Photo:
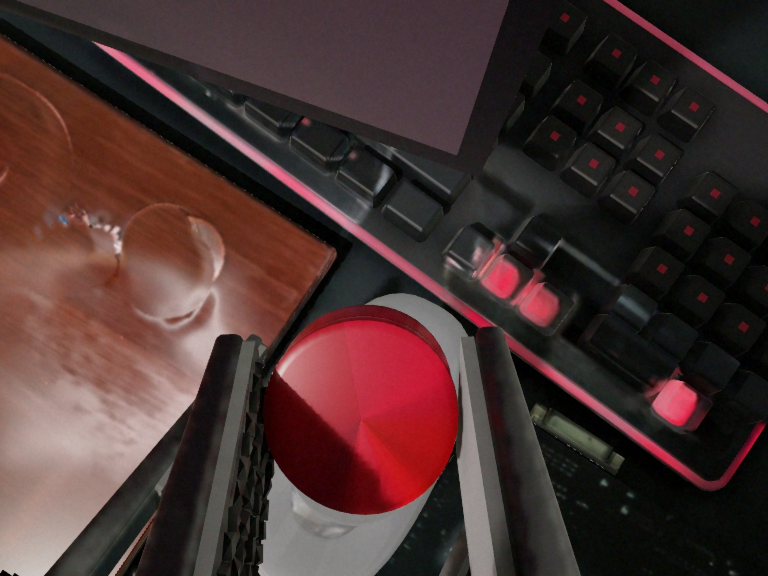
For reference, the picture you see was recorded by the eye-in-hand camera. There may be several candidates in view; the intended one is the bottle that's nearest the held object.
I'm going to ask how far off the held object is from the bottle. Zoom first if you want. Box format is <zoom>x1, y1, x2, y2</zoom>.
<zoom>170, 156, 590, 576</zoom>
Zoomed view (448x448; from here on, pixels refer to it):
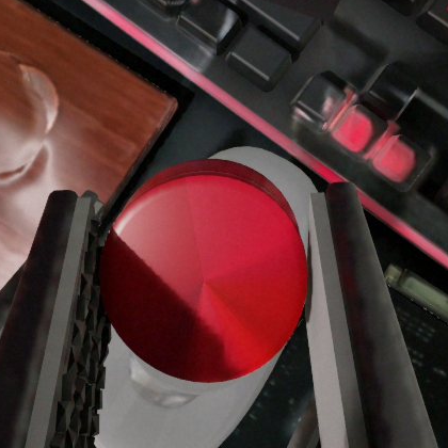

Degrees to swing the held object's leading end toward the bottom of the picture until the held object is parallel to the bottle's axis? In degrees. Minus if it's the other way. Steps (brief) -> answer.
Leading end at [208, 253]
10 mm back along its center line: [206, 267]
If it were straight, that would be at [207, 251]
The difference has a component of 16.0 px toward the bottom of the picture
At about 6.81 px/mm, that's 16.0 / 6.81 = 2.3 mm
Its rear end leans asin(2.3 / 10) = 13° that way, so its leading end points toward the top of the picture
Answer: 13

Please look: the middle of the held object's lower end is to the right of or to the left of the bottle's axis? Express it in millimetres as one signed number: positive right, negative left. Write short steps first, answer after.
Leading end at [208, 253], bottle at [198, 319]
Gap along the axis ≈ 12.2 mm
Pushed straight on, it lands at [208, 254]
Its miss has a component of 9.9 px right
Scale that way ≈ 5.77 px/mm
Offset = 9.9 / 5.77 = 1.7 mm
Answer: 1.7

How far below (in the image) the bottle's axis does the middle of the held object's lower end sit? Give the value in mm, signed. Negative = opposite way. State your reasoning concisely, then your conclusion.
Leading end at [208, 253], bottle at [198, 319]
Gap along the axis ≈ 12.2 mm
Pushed straight on, it lands at [208, 254]
Its miss has a component of 65.2 px toward the top of the picture
Scale that way ≈ 5.85 px/mm
Offset = 65.2 / 5.85 = 11.1 mm
Answer: -11.1
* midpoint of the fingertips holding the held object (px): [205, 255]
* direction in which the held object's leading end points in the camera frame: [0.01, -0.08, 1.00]
